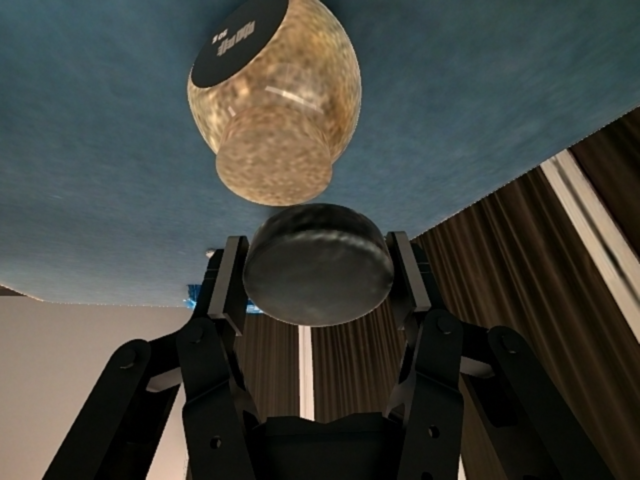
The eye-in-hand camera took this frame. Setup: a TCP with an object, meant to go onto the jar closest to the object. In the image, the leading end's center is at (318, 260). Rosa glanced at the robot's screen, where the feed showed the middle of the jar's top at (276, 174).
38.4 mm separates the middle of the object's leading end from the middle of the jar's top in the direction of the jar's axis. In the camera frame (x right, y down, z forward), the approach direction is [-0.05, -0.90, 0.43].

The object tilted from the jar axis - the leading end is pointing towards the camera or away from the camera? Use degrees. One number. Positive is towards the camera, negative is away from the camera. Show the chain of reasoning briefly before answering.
If it were straight, the object would be seen about 69° from end-on
It's seen about 45° from end-on
Its tail end leans 69 - 45 = 24° towards the camera, so its leading end points away from the camera
So: -24
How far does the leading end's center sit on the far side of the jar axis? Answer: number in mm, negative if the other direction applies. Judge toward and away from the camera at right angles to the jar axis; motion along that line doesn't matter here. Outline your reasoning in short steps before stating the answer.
Leading end at (318, 260), jar at (276, 174)
Gap along the axis ≈ 38.4 mm
Pushed straight on, it lands at (314, 194)
Its miss has a component of 19.3 px away from the camera
Scale that way ≈ 1.23 px/mm
Offset = 19.3 / 1.23 = 15.7 mm
So: 15.7
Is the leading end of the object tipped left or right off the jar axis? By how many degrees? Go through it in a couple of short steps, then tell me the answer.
Leading end at (318, 260)
10 mm back along its center line: (318, 276)
If it were straight, that would be at (319, 280)
The difference has a component of 0.9 px left
At about 2.2 px/mm, that's 0.9 / 2.2 = 0.4 mm
Its tail end leans asin(0.4 / 10) = 2° that way, so its leading end points right
So: 2° right
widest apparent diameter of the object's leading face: 137 px
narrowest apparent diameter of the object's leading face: 98 px
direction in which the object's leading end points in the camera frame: [-0.04, -0.65, 0.76]
